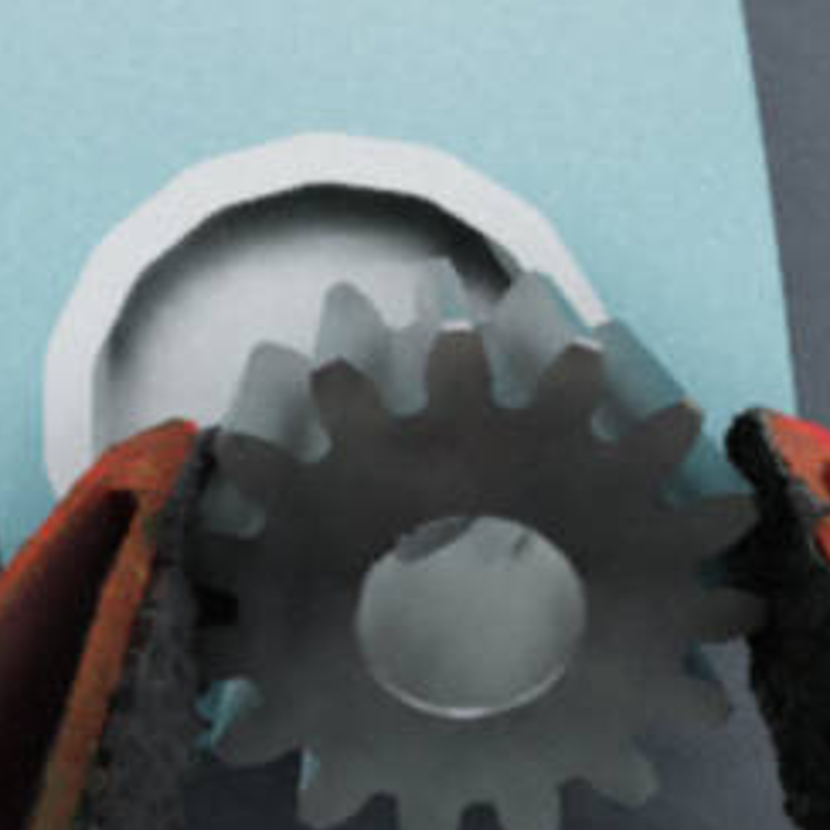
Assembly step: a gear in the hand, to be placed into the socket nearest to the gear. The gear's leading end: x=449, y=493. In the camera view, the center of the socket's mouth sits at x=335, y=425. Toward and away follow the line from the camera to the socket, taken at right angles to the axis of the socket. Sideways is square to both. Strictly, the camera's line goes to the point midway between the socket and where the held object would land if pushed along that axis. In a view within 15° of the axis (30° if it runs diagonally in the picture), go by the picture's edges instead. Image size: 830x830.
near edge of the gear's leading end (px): x=364, y=271
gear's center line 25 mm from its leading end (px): x=470, y=618
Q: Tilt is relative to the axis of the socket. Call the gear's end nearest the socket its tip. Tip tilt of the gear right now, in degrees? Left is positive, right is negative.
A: -6°
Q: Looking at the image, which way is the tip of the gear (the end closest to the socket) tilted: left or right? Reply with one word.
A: right
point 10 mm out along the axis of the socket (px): x=344, y=457
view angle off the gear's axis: 21°
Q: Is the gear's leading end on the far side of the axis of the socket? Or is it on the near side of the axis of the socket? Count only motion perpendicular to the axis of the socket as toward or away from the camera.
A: far side
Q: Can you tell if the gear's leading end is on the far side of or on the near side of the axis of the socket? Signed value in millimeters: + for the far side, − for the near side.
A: +7.2
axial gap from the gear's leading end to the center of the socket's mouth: 8.3 mm
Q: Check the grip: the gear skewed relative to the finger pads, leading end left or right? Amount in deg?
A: 0°
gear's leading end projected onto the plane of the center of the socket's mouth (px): x=435, y=465
